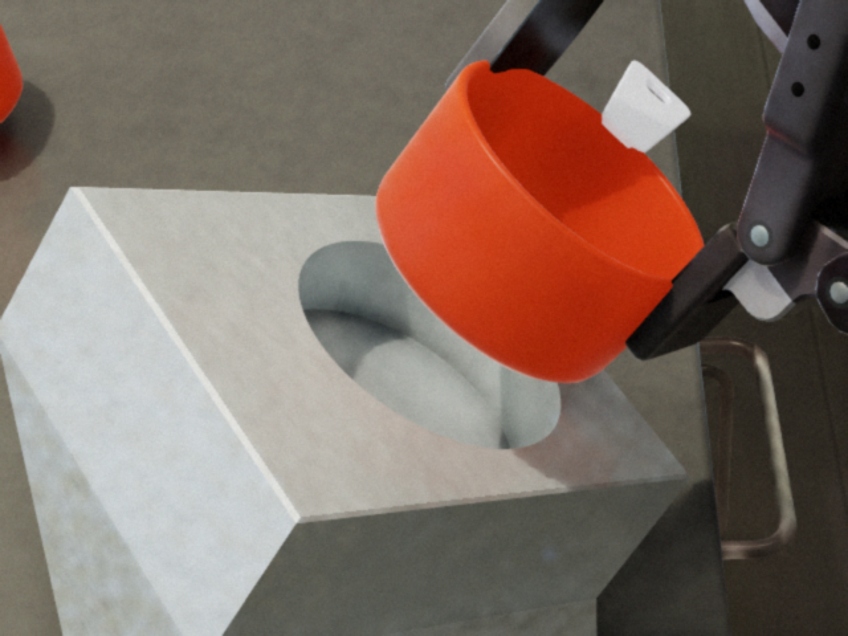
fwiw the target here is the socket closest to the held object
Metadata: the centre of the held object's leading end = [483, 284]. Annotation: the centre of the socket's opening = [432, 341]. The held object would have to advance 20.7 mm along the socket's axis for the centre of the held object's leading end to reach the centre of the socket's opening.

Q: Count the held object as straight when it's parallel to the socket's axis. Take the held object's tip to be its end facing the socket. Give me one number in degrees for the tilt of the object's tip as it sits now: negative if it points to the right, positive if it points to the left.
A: +7°
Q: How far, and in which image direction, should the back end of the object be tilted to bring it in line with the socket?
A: 7° to the left
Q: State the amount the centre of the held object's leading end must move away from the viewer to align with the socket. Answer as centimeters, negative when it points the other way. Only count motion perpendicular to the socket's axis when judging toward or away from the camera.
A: +0.5
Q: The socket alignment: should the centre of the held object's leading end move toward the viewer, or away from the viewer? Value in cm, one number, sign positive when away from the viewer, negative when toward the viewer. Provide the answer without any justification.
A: +0.5
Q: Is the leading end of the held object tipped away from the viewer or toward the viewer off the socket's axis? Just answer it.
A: toward
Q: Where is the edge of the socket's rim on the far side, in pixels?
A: [471, 282]
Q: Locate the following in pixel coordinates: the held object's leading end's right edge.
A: [587, 372]
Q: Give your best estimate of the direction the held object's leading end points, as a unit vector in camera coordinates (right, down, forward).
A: [-0.59, 0.67, 0.45]
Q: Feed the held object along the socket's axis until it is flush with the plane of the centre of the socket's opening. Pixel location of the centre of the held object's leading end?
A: [434, 356]
